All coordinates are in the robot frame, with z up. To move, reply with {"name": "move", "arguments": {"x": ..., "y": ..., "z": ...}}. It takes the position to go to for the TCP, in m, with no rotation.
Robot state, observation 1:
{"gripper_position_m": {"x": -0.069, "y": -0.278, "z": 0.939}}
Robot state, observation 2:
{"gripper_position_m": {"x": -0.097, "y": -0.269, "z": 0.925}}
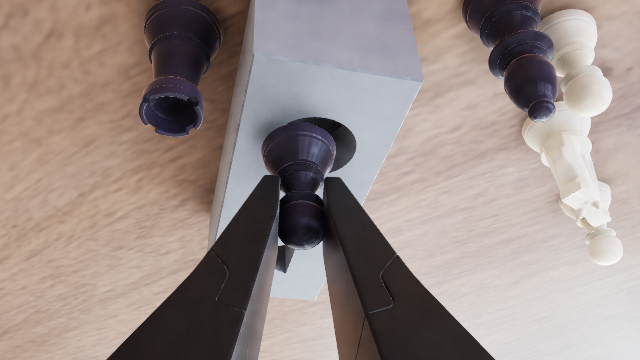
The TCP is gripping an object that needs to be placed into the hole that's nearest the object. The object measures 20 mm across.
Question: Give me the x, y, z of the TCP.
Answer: {"x": -0.097, "y": -0.269, "z": 0.925}
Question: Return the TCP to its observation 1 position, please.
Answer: {"name": "move", "arguments": {"x": -0.069, "y": -0.278, "z": 0.939}}
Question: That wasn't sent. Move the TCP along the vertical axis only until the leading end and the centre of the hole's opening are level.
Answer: {"name": "move", "arguments": {"x": -0.097, "y": -0.269, "z": 0.921}}
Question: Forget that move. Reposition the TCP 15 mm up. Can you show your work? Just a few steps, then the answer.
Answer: Now at {"x": -0.097, "y": -0.269, "z": 0.925}
Move by {"x": 0.000, "y": 0.000, "z": 0.015}
x: -0.097 + 0.000 = -0.097
y: -0.269 + 0.000 = -0.269
z: 0.925 + 0.015 = 0.940
Answer: {"name": "move", "arguments": {"x": -0.097, "y": -0.269, "z": 0.940}}
